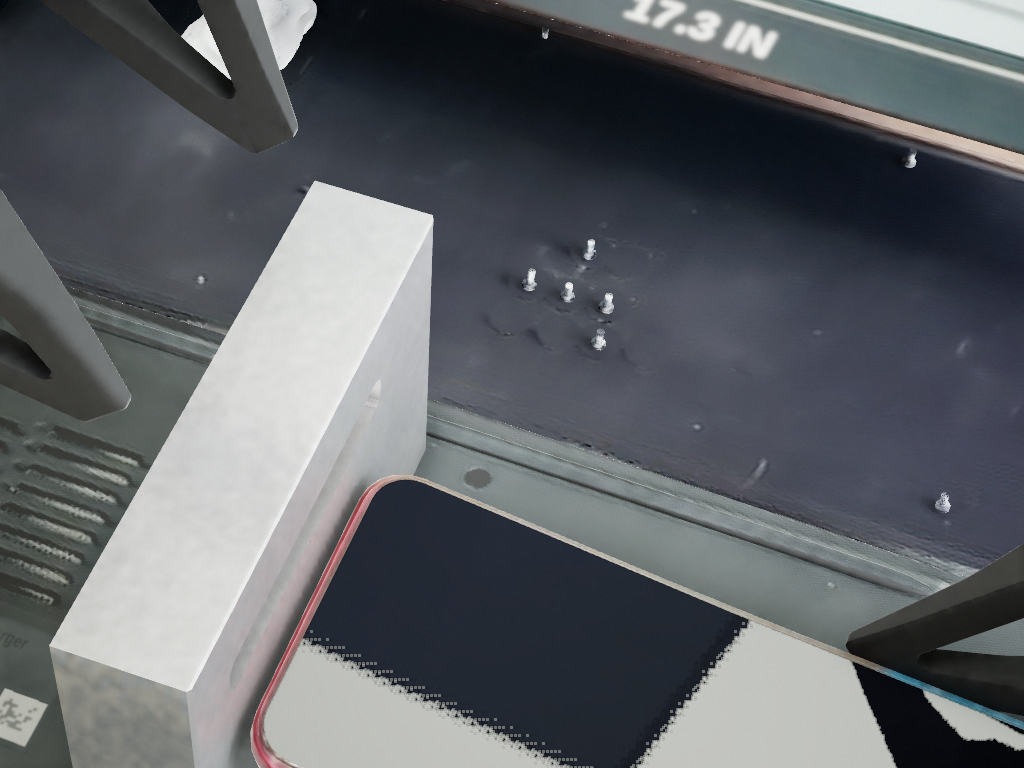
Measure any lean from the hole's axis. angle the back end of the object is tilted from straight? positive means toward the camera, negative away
-6.6°
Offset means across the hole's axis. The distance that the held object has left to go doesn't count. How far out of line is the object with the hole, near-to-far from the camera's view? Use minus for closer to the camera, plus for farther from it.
+10.6 mm
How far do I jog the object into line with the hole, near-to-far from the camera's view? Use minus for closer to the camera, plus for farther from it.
-10.6 mm
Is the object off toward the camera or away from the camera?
away from the camera
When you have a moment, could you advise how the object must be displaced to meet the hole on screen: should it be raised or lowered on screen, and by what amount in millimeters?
Raised, 15.0 mm
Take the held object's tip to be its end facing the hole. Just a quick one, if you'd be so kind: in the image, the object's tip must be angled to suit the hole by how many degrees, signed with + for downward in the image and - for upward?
+3.7°
